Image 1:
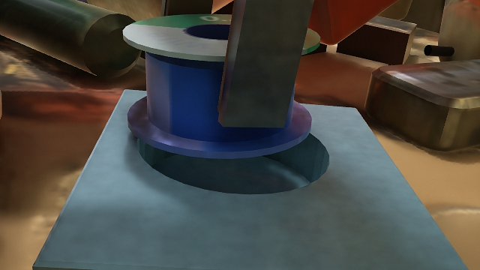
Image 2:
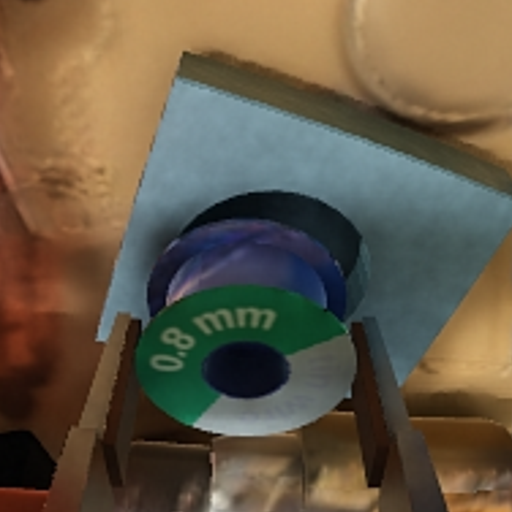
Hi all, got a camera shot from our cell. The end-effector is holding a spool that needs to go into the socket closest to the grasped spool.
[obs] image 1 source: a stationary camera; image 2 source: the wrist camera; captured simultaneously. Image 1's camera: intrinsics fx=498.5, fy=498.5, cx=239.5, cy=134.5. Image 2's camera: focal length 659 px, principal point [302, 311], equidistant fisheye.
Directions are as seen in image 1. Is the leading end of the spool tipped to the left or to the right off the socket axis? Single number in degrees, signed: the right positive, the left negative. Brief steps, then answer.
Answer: Leading end at [220, 118]
20 mm back along its center line: [221, 55]
If it were straight, that would be at [225, 56]
The difference has a component of 4.1 px to the left
At about 3.39 px/mm, that's 4.1 / 3.39 = 1.2 mm
Its rear end leans asin(1.2 / 20) = 3° that way, so its leading end points to the right
Final answer: 3

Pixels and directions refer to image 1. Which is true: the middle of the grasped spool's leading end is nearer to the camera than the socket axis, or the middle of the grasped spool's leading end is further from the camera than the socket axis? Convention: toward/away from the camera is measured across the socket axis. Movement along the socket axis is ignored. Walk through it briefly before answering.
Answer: Image 1: leading end at [220, 118], socket at [234, 144]
Image 2: leading end at [246, 299], socket at [269, 278]
Let g be the gap along the axis, d the offset away from image 1's camera, and s the offset to the right in image 1
s ≈ -5.1 mm
In image 1 it looks 7.6 mm out along the axis: 0.91 g + 0.42 d + 0.01 s = 7.6
In image 2 it looks -6.7 mm across the axis (right is positive): -0.89 d + 0.46 s = -6.7
Solving: g = 6.1 mm, d = 4.9 mm
Final answer: Further

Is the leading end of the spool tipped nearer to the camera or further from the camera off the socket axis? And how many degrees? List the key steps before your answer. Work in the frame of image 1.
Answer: Leading end at [220, 118]
20 mm back along its center line: [221, 55]
If it were straight, that would be at [225, 56]
The difference has a component of 0.2 px further from the camera
At about 0.9 px/mm, that's 0.2 / 0.9 = 0.2 mm
Its rear end leans asin(0.2 / 20) = 1° that way, so its leading end points nearer to the camera
Final answer: 1° nearer

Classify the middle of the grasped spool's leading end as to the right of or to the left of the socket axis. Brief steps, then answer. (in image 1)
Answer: Leading end at [220, 118], socket at [234, 144]
Gap along the axis ≈ 6.1 mm
Pushed straight in, it lands at [218, 136]
Its miss has a component of 16.3 px to the left
Scale that way ≈ 3.21 px/mm
Offset = 16.3 / 3.21 = 5.1 mm
Final answer: Left
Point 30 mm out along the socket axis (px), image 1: [244, 49]
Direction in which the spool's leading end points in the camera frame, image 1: [-0.04, 0.92, 0.40]
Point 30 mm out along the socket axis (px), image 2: [274, 350]
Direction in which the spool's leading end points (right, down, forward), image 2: [-0.05, -0.69, 0.72]
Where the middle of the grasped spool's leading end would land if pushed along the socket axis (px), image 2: [246, 286]
